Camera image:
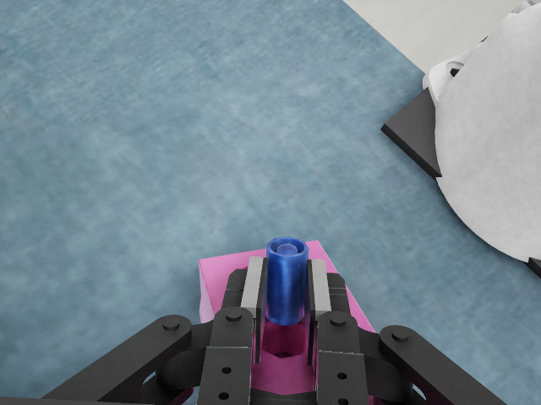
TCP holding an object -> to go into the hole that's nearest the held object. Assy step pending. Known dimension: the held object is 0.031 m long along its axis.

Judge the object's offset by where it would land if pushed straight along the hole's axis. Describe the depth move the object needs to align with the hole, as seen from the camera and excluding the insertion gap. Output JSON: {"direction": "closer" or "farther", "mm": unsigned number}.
{"direction": "closer", "mm": 11.5}
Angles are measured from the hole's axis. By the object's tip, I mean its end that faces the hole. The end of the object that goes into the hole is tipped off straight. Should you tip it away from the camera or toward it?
away
